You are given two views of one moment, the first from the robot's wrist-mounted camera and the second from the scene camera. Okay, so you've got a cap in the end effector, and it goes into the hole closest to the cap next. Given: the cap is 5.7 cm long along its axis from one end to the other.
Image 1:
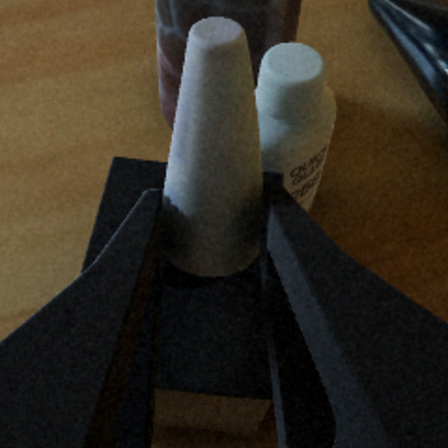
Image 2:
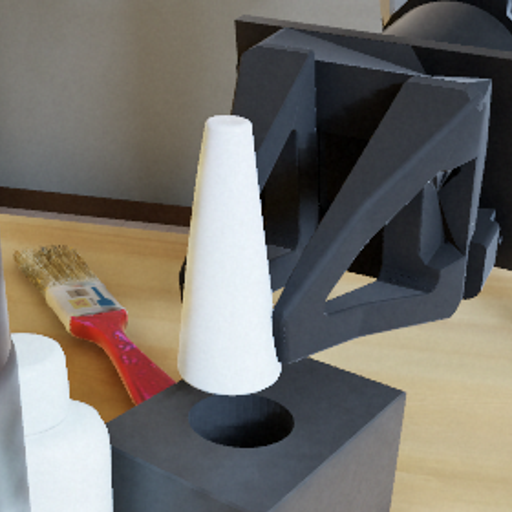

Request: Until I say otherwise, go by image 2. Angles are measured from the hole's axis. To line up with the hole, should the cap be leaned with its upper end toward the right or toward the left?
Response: Its upper end should be leaned toward the right.
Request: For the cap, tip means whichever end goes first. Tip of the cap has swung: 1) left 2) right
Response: 2
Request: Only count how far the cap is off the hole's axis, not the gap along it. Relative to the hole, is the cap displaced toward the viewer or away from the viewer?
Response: Away from the viewer
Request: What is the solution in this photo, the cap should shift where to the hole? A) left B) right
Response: B
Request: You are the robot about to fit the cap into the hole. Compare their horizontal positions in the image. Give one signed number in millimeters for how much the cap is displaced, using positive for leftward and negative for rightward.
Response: +3 mm
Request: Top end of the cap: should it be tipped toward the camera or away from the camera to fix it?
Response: away
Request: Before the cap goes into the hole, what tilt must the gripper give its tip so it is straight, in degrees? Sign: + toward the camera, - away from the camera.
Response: +4°
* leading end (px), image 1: (210, 237)
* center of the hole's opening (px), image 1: (187, 246)
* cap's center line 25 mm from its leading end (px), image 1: (213, 164)
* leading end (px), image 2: (229, 369)
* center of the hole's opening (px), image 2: (241, 419)
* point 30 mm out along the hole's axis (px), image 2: (246, 297)
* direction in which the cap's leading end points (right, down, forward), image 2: [-0.06, 0.87, 0.49]
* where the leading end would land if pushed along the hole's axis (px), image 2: (228, 406)
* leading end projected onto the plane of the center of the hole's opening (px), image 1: (209, 257)
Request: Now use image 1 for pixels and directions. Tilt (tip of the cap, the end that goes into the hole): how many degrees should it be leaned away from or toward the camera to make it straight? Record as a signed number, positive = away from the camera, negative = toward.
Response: 4°
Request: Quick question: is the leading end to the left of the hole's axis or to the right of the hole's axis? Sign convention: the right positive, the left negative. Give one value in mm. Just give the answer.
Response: 5
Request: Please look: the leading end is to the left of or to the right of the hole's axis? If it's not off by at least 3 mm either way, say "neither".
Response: right
